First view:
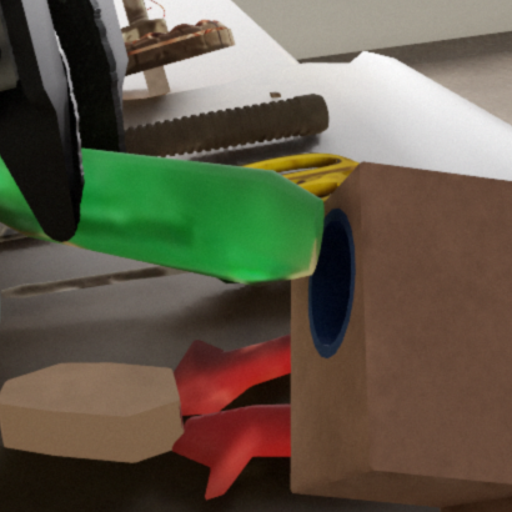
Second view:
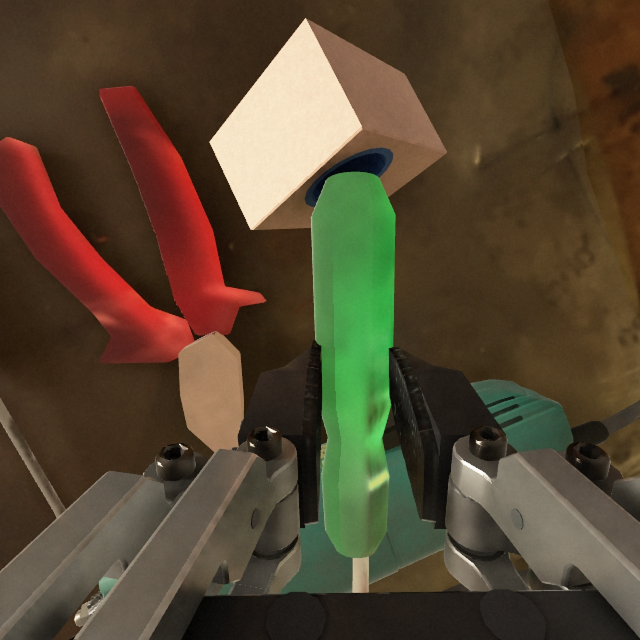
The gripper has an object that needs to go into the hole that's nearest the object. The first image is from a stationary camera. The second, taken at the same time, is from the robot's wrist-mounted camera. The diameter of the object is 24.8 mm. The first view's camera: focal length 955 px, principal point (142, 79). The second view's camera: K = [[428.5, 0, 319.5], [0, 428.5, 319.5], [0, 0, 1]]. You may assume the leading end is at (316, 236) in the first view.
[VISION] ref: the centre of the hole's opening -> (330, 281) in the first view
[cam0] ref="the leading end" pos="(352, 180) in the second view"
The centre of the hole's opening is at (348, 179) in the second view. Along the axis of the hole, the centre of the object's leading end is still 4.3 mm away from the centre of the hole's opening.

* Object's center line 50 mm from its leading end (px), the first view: (98, 202)
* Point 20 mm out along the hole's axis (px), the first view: (237, 270)
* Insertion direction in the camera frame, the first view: [0.99, 0.14, 0.09]
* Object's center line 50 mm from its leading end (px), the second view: (353, 348)
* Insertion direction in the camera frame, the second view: [-0.43, -0.90, 0.11]
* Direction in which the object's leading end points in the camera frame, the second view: [-0.01, -1.00, 0.00]
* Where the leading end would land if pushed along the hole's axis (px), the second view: (346, 168)
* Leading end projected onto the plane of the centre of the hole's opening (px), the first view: (336, 239)

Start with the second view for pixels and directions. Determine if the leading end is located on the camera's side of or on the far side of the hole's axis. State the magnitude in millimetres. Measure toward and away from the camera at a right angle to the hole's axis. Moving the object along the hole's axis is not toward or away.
Camera's side, 9.2 mm

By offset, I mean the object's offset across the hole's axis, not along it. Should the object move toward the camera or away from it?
away

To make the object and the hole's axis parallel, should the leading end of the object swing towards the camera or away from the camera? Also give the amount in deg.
Away, 1.0°

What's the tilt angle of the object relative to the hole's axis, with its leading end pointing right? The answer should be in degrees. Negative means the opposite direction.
25.9

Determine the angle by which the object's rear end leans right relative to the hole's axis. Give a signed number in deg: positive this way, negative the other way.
-25.9
